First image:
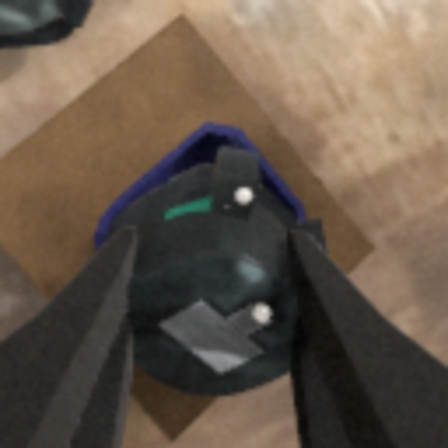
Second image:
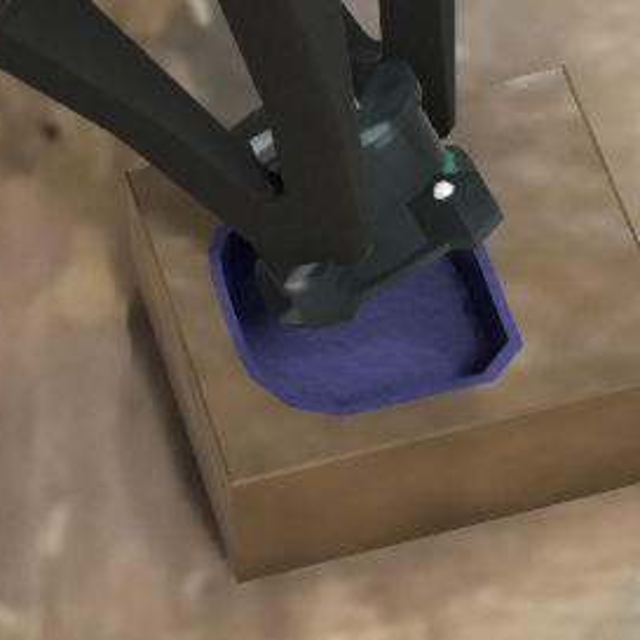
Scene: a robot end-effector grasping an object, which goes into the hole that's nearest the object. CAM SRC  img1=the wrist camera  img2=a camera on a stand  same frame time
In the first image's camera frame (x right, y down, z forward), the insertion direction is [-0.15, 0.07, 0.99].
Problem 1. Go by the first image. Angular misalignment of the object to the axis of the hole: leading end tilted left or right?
right
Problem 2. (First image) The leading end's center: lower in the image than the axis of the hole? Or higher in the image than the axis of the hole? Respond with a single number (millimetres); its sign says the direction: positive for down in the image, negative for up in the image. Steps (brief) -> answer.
Leading end at [219, 239], hole at [209, 240]
Gap along the axis ≈ 13.0 mm
Pushed straight in, it lands at [208, 226]
Its miss has a component of 13.3 px up in the image
Scale that way ≈ 4.62 px/mm
Offset = 13.3 / 4.62 = 2.9 mm
So: -2.9
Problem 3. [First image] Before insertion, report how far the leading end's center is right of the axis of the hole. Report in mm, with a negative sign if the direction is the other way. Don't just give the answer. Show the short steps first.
Leading end at [219, 239], hole at [209, 240]
Gap along the axis ≈ 13.0 mm
Pushed straight in, it lands at [208, 226]
Its miss has a component of 0.7 px left
Scale that way ≈ 4.51 px/mm
Offset = 0.7 / 4.51 = 0.2 mm
So: -0.2
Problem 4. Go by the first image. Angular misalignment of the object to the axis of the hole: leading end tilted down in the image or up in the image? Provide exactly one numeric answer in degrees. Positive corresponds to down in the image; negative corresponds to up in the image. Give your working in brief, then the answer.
Leading end at [219, 239]
20 mm back along its center line: [219, 327]
If it were straight, that would be at [241, 264]
The difference has a component of 68.5 px down in the image
At about 6.13 px/mm, that's 68.5 / 6.13 = 11.2 mm
Its tail end leans asin(11.2 / 20) = 34° that way, so its leading end points up in the image
So: -34
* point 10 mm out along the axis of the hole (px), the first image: [217, 250]
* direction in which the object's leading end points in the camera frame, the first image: [0.02, -0.50, 0.87]
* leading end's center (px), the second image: [376, 244]
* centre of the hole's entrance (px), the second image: [359, 293]
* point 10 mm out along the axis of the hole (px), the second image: [357, 252]
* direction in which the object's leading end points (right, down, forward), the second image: [0.50, 0.76, 0.41]
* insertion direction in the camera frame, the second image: [0.08, 0.58, 0.81]
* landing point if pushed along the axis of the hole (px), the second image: [377, 298]
